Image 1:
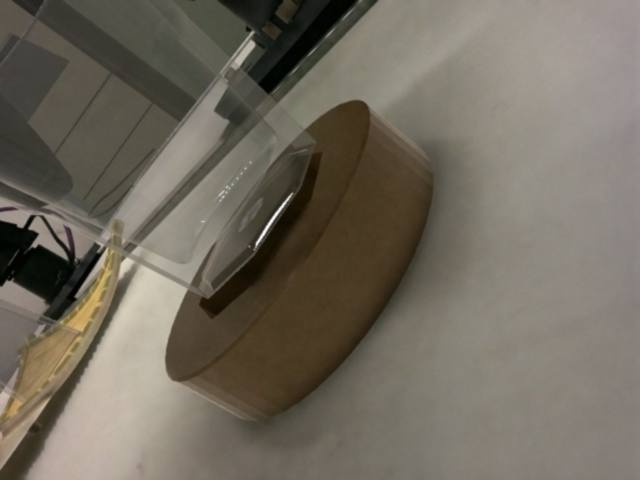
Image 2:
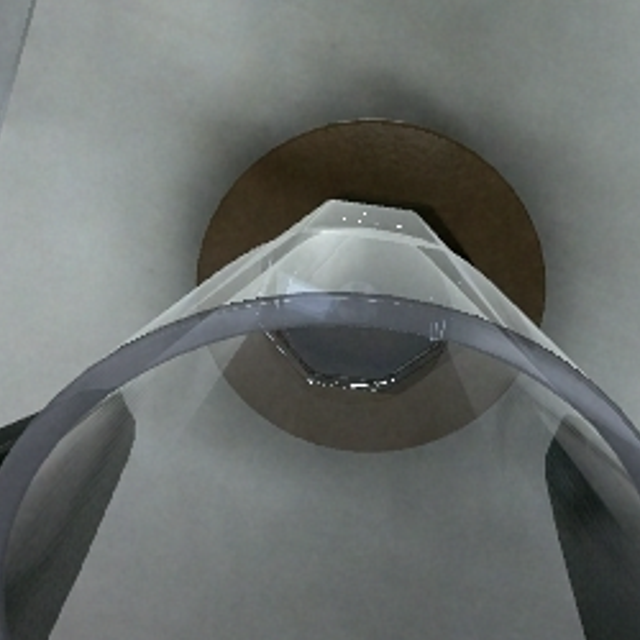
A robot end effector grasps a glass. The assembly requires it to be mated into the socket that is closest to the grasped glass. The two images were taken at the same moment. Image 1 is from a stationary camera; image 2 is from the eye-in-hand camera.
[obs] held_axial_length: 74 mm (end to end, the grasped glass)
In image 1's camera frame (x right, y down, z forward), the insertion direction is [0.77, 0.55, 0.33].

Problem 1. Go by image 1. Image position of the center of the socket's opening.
(258, 231)
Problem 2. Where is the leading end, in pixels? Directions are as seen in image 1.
(255, 217)
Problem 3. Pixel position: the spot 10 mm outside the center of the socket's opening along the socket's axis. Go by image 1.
(226, 209)
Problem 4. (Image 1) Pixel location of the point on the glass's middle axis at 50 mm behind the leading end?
(80, 92)
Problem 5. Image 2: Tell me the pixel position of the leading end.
(358, 299)
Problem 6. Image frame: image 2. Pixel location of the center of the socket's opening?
(372, 297)
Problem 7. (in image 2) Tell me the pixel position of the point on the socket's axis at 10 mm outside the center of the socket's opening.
(372, 314)
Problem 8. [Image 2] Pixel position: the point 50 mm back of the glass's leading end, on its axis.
(348, 447)
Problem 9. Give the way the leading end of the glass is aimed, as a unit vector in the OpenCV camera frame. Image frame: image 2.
[-0.02, -0.22, 0.98]
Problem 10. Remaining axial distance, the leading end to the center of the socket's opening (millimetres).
3 mm
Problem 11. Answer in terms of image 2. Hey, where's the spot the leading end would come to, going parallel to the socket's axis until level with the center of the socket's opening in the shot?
(358, 294)
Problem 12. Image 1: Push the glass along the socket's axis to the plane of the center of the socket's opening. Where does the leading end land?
(265, 225)
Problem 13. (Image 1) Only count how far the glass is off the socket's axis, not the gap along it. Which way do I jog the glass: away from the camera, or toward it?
away
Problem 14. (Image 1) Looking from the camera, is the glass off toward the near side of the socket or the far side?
Near side
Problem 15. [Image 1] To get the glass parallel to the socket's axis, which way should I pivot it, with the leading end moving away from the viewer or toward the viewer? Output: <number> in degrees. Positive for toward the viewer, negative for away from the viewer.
-2
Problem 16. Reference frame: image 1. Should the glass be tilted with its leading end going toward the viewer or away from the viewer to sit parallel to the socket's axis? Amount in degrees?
Away, 2°
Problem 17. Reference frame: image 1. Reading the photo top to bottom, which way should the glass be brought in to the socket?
Toward the bottom
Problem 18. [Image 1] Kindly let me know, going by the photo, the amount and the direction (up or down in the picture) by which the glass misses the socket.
Up, 2 mm
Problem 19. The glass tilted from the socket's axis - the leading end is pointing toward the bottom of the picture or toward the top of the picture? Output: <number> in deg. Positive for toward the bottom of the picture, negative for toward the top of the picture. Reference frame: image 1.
1
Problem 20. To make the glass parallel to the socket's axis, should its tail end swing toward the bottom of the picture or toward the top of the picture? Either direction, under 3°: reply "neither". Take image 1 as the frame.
neither
